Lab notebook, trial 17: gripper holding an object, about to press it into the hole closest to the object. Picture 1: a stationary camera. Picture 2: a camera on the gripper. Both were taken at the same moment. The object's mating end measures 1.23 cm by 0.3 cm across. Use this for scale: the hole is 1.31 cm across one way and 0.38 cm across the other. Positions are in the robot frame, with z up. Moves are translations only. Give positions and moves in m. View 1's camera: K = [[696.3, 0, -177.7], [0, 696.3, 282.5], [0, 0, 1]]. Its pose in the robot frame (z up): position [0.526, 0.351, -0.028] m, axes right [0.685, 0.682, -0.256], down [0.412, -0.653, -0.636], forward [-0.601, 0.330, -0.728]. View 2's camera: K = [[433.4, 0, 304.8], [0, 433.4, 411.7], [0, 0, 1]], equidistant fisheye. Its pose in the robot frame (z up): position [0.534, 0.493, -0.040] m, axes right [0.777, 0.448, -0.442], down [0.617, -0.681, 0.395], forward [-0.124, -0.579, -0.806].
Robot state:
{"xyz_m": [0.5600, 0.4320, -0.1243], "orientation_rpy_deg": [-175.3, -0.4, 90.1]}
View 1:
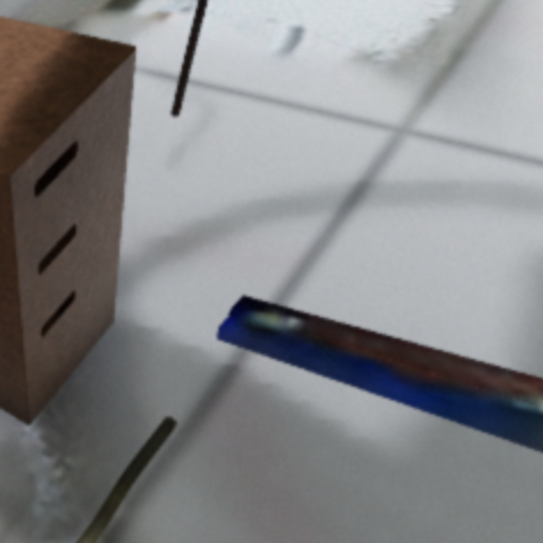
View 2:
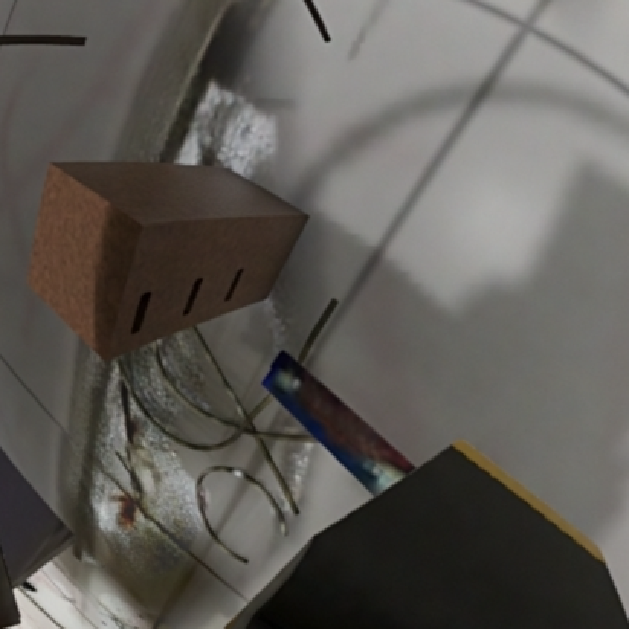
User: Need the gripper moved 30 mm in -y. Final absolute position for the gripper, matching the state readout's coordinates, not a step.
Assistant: [0.5600, 0.4020, -0.1243]
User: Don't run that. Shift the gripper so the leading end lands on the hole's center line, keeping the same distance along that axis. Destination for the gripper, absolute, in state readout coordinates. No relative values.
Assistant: [0.5600, 0.4325, -0.1266]
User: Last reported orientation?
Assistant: [-175.3, -0.4, 90.1]
